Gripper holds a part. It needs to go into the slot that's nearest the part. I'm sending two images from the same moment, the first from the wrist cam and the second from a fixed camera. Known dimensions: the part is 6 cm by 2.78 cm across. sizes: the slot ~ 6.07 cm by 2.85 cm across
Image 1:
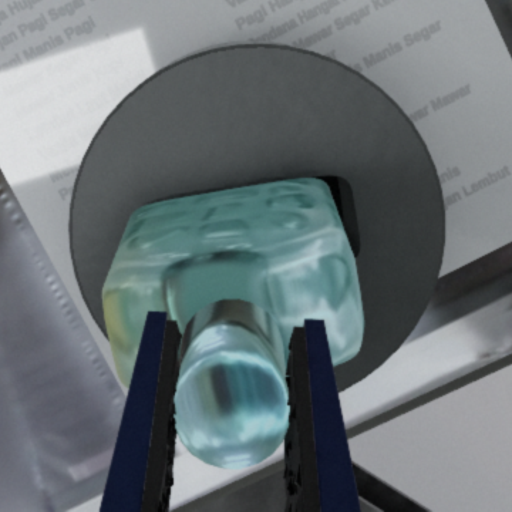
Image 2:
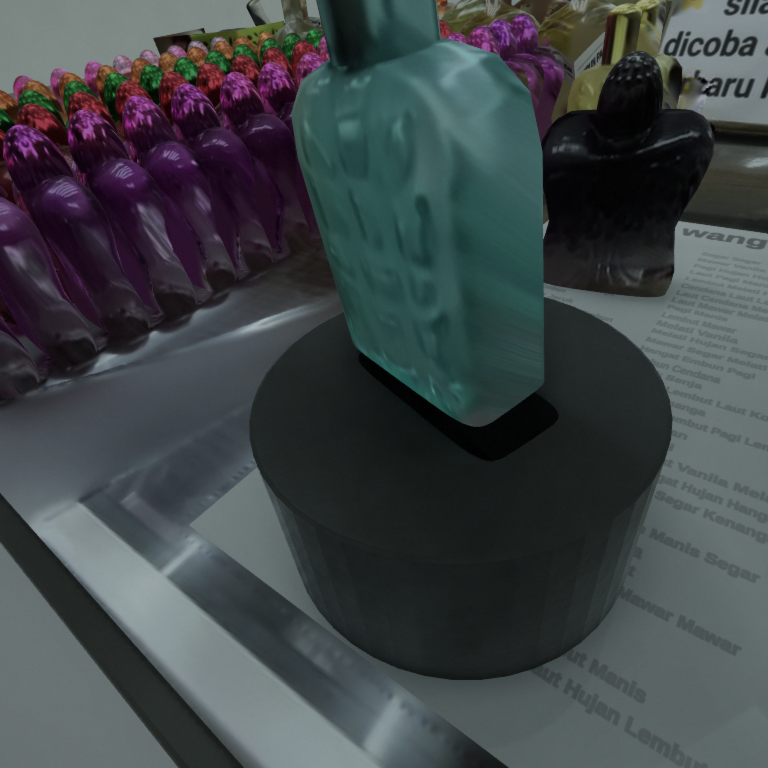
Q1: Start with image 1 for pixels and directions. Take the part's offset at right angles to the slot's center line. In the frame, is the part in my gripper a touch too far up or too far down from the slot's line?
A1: up
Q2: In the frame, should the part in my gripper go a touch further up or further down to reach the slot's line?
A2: down
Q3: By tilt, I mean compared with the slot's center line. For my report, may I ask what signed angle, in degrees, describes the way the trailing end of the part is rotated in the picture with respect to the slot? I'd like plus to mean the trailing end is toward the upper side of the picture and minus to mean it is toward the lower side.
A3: -5°
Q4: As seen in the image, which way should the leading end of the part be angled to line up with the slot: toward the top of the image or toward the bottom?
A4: bottom
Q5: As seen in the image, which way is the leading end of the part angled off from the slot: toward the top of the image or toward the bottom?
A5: top
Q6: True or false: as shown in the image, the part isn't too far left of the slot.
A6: False
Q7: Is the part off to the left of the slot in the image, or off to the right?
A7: It's off to the left.
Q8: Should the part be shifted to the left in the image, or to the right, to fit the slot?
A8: It should be shifted to the right.
